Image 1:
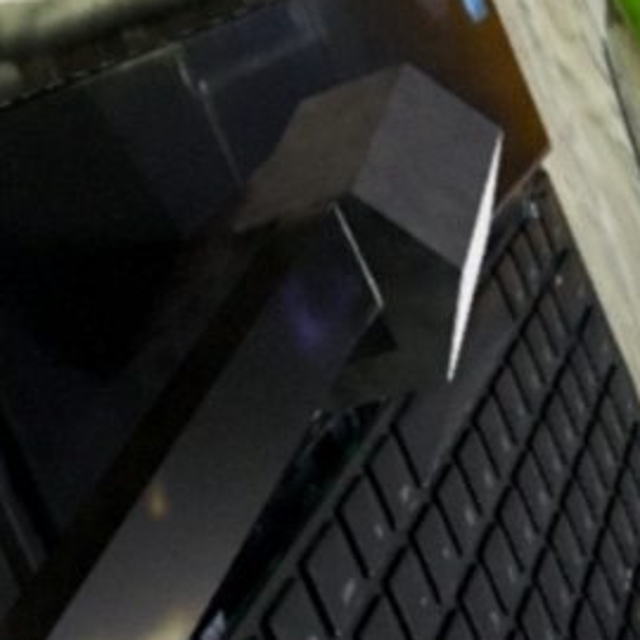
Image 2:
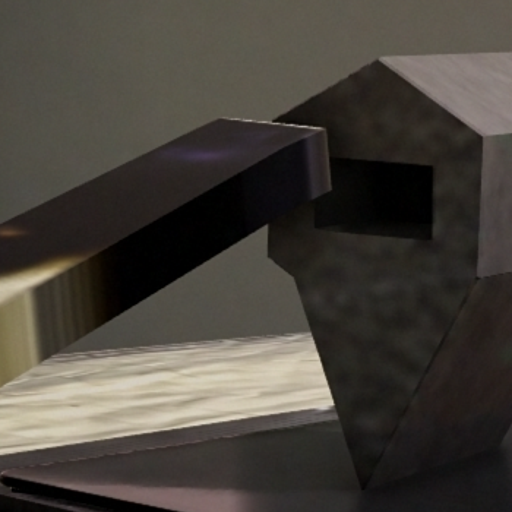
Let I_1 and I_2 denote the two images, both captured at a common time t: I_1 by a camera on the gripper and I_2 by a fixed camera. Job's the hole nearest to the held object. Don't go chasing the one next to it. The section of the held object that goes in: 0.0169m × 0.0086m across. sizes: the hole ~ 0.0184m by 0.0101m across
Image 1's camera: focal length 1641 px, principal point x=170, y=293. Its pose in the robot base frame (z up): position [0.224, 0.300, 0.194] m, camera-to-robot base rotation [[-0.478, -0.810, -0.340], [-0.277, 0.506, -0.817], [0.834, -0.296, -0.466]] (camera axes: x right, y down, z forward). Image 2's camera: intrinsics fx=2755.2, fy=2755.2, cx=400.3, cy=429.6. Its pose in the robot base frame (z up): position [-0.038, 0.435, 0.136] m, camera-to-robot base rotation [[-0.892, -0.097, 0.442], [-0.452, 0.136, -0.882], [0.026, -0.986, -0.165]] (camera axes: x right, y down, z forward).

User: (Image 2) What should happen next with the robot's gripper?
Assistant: Swing the held object's tail end 11° up in the image, pivoting on its leading end. Shift the held object 0.75 cm down in the image and 0.97 cm toward the camera. Then push it straight in.
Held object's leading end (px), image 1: x=334, y=259
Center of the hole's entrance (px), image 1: x=341, y=307
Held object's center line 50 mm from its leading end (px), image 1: x=179, y=508
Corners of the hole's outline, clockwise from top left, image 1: x=281, y=265, x=345, y=243, x=400, y=350, x=337, y=368
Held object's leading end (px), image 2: x=276, y=152
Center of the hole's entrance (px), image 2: x=372, y=197
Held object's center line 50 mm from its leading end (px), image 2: x=82, y=254
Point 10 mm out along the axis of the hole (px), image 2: x=337, y=202
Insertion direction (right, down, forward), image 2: [0.45, -0.14, 0.88]
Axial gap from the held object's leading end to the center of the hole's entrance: 0.75 cm
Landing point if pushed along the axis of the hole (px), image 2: x=303, y=150
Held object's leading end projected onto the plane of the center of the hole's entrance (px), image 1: x=345, y=232
